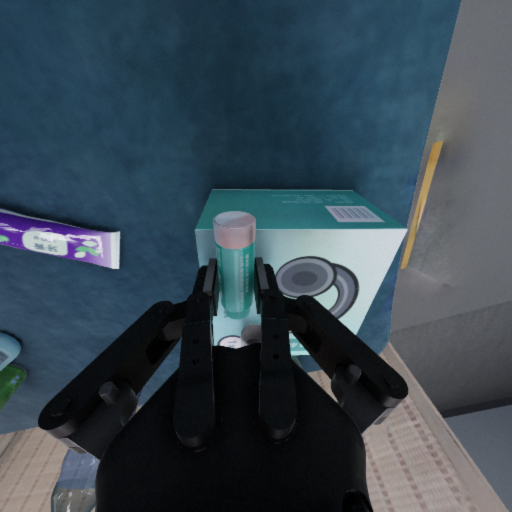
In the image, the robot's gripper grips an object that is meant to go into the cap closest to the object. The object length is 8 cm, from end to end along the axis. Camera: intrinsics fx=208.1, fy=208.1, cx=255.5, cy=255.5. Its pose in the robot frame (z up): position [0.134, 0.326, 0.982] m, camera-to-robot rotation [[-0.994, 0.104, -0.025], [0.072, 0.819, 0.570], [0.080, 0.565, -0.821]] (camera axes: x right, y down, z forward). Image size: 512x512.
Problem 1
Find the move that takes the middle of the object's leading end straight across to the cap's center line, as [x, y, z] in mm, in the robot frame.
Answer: [-15.0, 1.7, -2.0]
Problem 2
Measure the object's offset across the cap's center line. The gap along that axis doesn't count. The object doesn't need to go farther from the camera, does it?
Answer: Yes, it does.
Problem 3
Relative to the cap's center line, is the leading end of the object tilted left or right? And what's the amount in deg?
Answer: 0 deg
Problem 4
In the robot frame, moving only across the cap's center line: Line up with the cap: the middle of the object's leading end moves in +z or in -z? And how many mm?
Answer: -z, 2.0 mm
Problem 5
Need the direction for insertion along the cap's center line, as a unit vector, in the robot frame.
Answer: [0.11, 0.99, 0.02]
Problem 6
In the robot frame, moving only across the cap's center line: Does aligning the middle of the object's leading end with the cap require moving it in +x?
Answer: No
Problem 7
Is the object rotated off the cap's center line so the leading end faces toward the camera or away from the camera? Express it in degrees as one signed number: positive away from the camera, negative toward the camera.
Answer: 1
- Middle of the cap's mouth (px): (254, 334)
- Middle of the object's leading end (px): (237, 309)
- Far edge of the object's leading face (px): (238, 299)
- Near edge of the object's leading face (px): (236, 319)
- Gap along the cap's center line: 36.4 mm
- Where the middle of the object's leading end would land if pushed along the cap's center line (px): (238, 337)
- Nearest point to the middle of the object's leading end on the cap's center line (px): (255, 306)
